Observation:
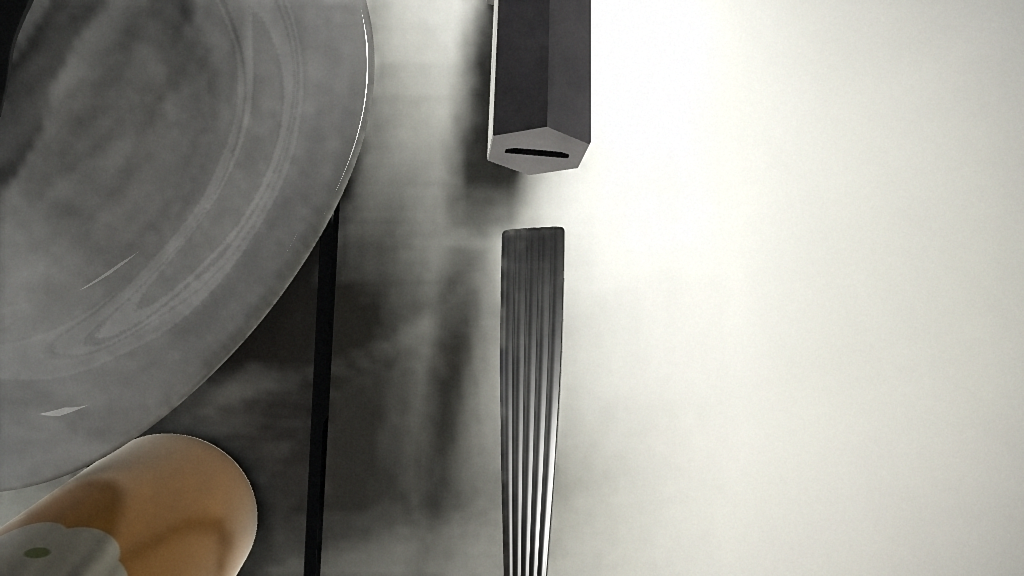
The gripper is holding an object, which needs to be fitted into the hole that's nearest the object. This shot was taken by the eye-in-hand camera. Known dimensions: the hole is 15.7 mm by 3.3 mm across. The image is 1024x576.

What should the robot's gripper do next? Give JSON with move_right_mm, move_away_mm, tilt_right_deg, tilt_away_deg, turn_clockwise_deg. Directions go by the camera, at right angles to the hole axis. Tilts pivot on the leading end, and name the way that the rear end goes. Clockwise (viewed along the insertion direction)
{"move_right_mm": 0.6, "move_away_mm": 6.4, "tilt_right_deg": 0, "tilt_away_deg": 2, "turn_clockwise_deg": 19}
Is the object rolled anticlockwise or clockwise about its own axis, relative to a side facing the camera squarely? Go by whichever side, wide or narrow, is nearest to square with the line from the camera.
Anticlockwise
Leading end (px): [533, 227]
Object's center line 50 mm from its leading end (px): [529, 455]
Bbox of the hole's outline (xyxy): [504, 148, 569, 158]
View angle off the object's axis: 67°
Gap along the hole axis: 21.7 mm
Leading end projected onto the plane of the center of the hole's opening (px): [535, 140]
